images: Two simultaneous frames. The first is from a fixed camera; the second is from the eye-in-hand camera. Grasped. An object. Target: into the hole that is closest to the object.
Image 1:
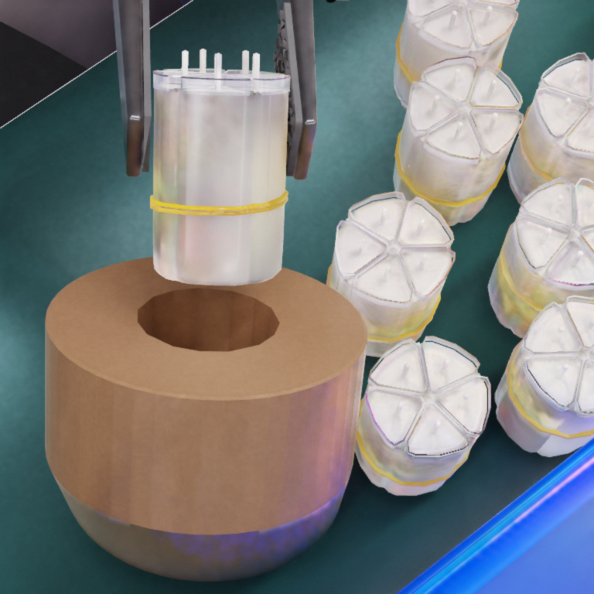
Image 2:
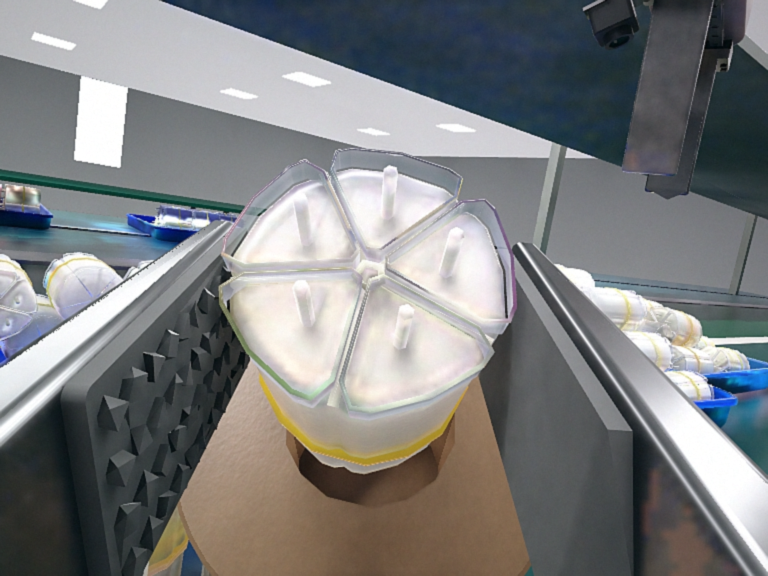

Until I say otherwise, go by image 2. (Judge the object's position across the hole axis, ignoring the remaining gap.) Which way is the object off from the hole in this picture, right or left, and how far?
Left, 2 mm
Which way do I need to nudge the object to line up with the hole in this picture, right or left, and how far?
Right, 2 mm
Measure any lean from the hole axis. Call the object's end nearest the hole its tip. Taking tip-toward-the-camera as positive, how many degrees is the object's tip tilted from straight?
-12.4 degrees
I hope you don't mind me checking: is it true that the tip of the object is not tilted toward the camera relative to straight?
Yes
